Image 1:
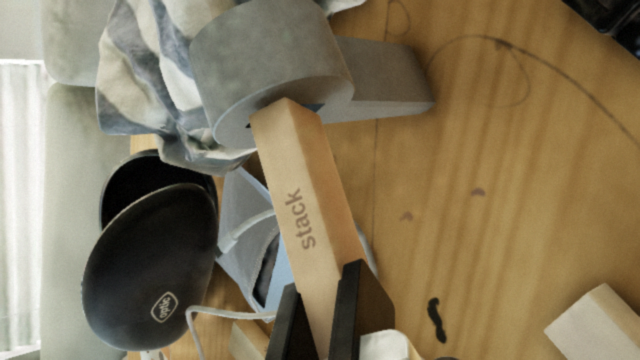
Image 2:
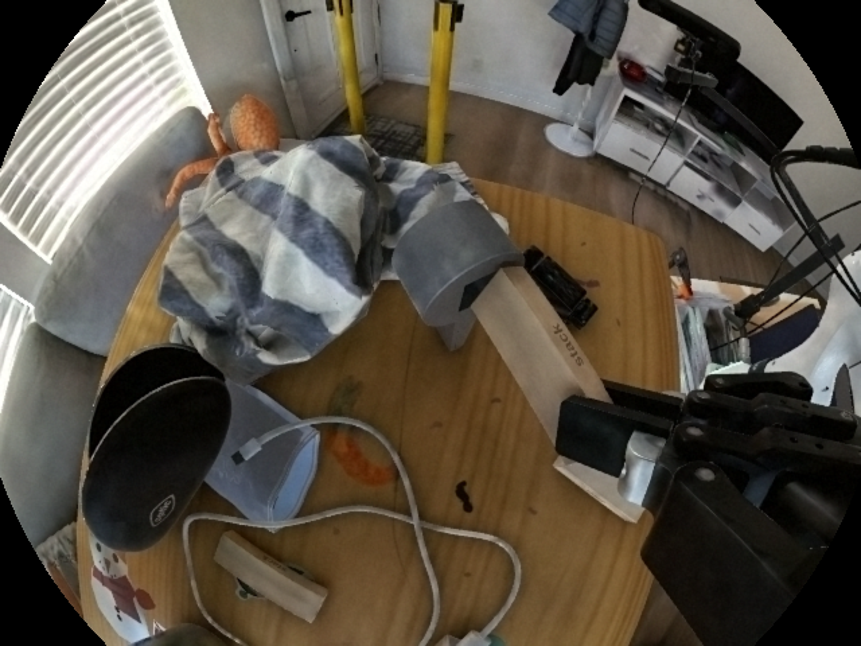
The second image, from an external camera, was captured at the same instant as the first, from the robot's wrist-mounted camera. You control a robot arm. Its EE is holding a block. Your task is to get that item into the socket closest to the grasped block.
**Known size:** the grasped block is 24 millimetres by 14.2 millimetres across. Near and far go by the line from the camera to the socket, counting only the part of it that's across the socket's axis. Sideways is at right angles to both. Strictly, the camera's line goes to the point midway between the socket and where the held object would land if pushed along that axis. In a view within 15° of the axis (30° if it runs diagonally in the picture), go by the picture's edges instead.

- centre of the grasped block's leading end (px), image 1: (285, 114)
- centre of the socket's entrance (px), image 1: (285, 115)
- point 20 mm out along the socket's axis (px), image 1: (305, 168)
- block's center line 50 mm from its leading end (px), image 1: (330, 264)
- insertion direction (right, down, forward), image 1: [-0.35, -0.90, 0.25]
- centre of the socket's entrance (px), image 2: (476, 292)
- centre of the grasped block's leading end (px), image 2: (495, 286)
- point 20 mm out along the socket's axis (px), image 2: (502, 332)
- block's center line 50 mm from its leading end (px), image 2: (564, 391)
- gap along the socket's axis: 3.2 mm
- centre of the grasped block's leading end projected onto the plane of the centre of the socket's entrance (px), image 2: (491, 280)
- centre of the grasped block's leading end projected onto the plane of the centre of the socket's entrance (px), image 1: (281, 106)
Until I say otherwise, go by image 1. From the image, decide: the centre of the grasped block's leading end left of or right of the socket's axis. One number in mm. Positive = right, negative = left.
-0.1
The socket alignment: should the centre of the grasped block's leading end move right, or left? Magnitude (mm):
right, 0.1 mm
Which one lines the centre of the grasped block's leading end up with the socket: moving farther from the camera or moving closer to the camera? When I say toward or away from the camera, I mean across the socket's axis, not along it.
farther
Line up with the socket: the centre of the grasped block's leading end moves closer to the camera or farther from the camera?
farther
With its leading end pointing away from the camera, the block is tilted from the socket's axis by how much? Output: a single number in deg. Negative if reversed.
1
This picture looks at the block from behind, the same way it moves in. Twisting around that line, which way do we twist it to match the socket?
Counterclockwise.
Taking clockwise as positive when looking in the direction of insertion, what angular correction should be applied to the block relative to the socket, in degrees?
-27°
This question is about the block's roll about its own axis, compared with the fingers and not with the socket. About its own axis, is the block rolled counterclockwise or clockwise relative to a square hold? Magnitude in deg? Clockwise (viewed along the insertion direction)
counterclockwise, 1°
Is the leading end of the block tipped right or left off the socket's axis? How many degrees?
right, 4°
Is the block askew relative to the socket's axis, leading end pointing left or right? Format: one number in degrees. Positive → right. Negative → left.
4
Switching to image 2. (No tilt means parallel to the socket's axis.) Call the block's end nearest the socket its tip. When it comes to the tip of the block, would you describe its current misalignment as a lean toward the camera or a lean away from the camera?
Away
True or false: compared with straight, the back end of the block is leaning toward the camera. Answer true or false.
true
